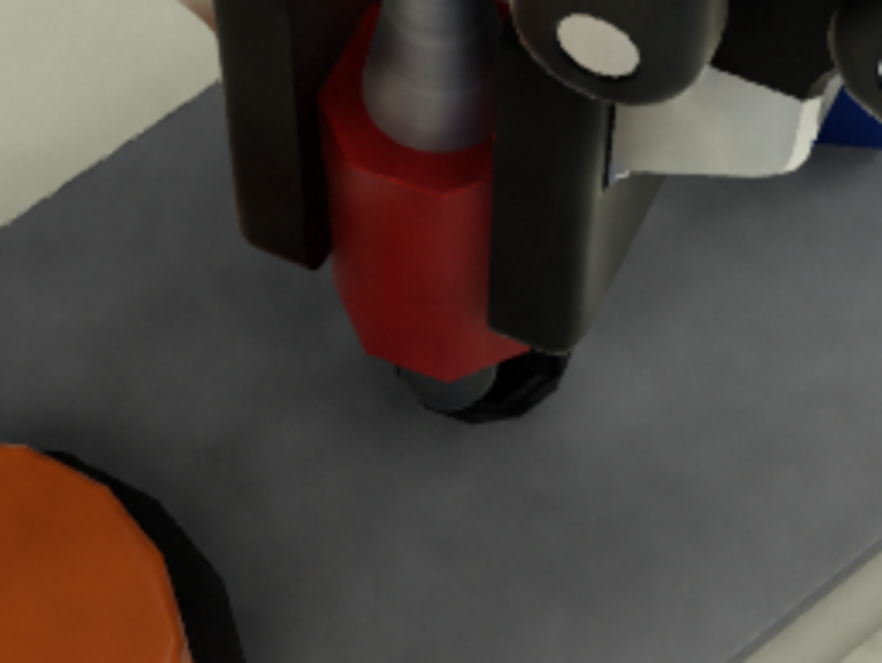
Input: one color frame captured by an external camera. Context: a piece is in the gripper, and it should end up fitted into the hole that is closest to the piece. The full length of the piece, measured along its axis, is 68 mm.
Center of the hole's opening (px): [481, 341]
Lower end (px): [448, 385]
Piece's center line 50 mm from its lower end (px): [439, 51]
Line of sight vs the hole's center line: 26 degrees
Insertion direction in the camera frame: [0.01, 0.41, 0.91]
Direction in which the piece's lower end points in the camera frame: [0.01, 0.43, 0.90]
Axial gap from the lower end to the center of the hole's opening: 1 mm
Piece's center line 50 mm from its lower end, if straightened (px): [440, 65]
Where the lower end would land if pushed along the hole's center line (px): [448, 391]
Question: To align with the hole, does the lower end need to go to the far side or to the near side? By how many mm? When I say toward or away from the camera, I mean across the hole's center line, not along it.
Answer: Far side, 5 mm
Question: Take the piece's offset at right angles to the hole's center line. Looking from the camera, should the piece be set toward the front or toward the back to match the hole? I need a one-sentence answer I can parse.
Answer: It should be set toward the back.
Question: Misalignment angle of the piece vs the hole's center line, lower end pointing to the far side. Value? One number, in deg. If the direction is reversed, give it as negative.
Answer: -1
